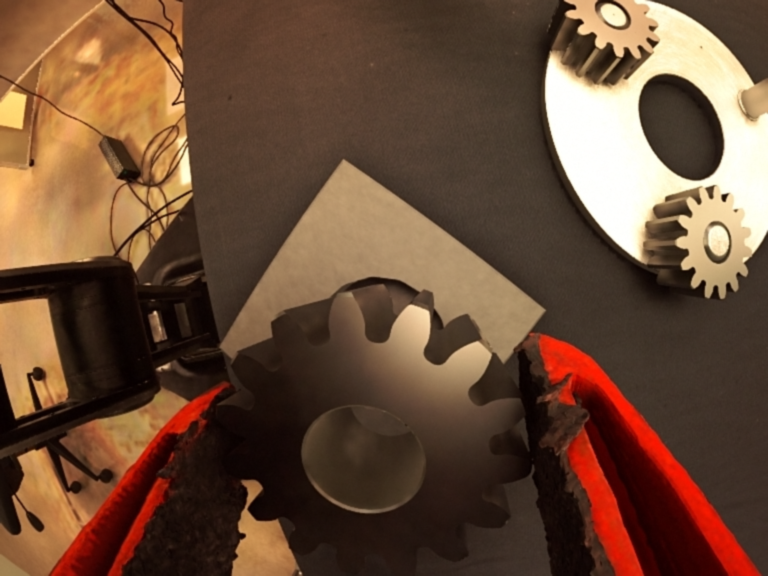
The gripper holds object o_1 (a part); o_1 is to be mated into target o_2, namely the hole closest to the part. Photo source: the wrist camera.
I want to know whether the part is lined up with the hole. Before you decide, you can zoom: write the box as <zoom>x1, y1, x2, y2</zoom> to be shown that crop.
<zoom>230, 140, 620, 530</zoom>
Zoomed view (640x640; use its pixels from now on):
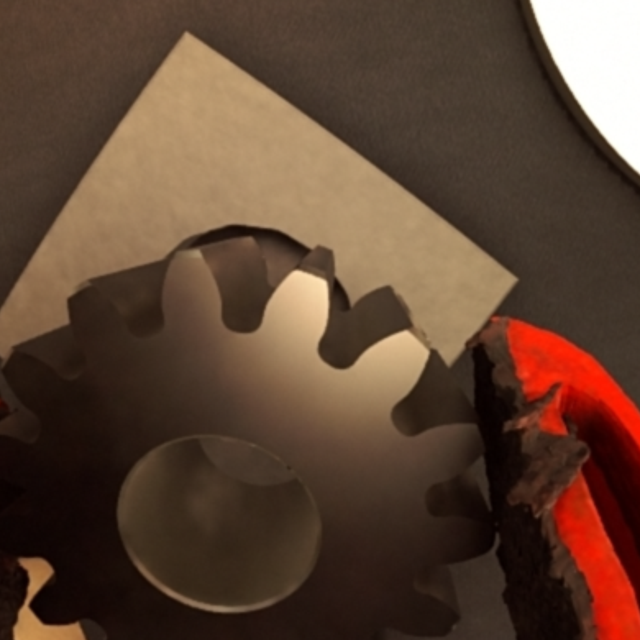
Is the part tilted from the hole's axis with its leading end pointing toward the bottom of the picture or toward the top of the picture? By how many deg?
Down, 1°
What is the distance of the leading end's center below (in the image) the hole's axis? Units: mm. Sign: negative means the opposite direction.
-3.4
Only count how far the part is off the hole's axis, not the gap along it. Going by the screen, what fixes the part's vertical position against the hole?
Bring it lower
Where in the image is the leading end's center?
(261, 423)
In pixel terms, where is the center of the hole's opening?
(241, 337)
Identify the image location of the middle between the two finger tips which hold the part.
(239, 428)
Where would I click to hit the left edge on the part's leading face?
(87, 410)
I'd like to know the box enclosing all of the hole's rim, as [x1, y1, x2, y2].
[135, 224, 355, 441]
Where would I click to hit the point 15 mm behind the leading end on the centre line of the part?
(239, 477)
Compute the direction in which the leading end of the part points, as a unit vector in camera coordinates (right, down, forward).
[0.15, -0.05, 0.99]
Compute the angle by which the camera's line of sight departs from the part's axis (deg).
21°
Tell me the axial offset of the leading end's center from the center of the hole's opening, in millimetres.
58.6 mm
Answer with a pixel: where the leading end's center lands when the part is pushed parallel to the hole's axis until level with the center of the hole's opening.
(300, 323)
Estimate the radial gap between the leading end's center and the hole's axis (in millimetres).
12.7 mm
